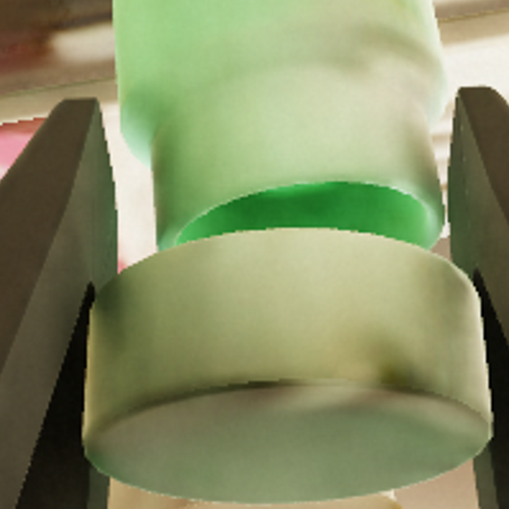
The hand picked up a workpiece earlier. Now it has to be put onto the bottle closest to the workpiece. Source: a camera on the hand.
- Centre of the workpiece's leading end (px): (286, 311)
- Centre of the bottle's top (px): (304, 245)
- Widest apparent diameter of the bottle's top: 293 px
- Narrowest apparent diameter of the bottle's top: 123 px
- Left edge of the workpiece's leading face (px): (93, 322)
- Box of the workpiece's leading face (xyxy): [90, 224, 477, 378]
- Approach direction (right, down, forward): [-0.15, -0.86, 0.49]
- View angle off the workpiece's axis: 67 degrees
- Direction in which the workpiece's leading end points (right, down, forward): [-0.06, -0.86, 0.51]
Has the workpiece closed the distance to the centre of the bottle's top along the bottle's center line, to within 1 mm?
No
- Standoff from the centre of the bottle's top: 9 mm
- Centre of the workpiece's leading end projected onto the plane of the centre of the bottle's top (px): (274, 207)
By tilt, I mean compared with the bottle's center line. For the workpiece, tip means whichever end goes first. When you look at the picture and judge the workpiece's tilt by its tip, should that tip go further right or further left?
The tip should go further left.
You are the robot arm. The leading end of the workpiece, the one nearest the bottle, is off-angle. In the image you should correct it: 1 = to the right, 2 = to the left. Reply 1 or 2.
2
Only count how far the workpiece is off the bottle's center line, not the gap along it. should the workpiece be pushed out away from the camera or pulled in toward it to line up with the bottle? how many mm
pushed out away from the camera, 8 mm
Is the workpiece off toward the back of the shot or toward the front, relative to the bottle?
Toward the front
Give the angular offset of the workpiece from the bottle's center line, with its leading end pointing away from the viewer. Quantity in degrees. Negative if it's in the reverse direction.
1
